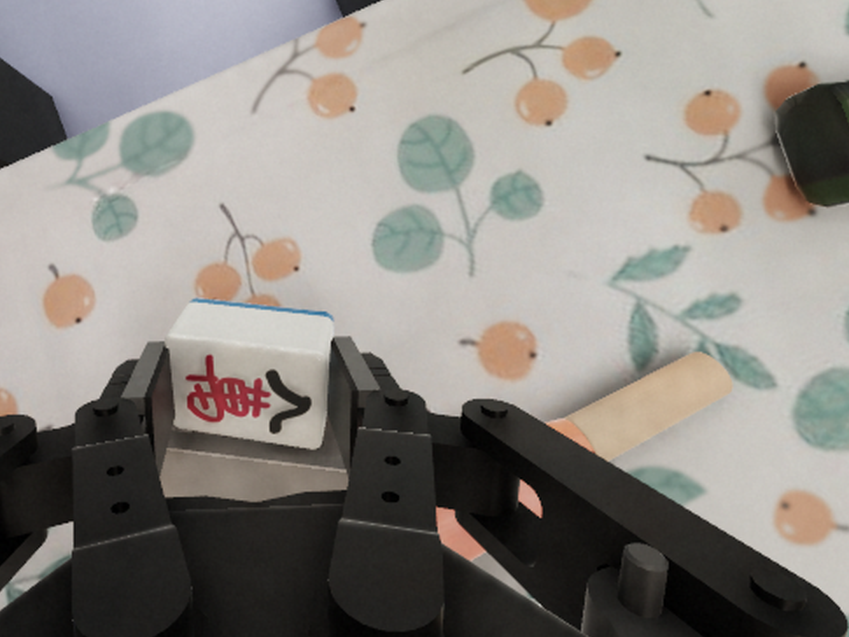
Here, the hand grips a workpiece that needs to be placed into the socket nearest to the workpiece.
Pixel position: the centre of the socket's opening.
[252, 412]

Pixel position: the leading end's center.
[253, 415]

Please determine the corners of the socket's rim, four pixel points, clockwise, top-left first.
[191, 381], [327, 396], [323, 448], [169, 430]

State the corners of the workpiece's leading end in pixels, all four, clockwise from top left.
[197, 383], [329, 401], [319, 453], [172, 429]

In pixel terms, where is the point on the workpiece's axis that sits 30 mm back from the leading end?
[252, 329]

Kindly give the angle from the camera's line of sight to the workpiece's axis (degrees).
49°

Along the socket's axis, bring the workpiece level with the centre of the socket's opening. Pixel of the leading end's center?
[253, 418]

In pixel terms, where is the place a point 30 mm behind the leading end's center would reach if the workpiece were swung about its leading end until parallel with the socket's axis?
[254, 328]

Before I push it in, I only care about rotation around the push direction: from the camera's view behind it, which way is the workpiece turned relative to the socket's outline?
Clockwise

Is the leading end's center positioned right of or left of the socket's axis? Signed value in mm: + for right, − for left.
0

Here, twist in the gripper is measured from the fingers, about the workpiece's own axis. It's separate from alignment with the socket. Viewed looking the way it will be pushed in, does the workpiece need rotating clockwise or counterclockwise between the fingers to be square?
counterclockwise

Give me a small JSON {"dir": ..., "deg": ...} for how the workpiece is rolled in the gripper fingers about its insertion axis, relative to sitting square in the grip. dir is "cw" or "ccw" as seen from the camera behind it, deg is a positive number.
{"dir": "cw", "deg": 15}

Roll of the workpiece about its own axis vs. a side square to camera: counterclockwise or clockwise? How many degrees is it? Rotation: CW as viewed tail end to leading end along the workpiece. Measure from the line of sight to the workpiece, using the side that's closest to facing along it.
Clockwise, 14°

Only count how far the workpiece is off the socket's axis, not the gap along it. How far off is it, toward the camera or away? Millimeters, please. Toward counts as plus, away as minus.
+3 mm

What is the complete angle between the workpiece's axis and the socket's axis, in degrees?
1°
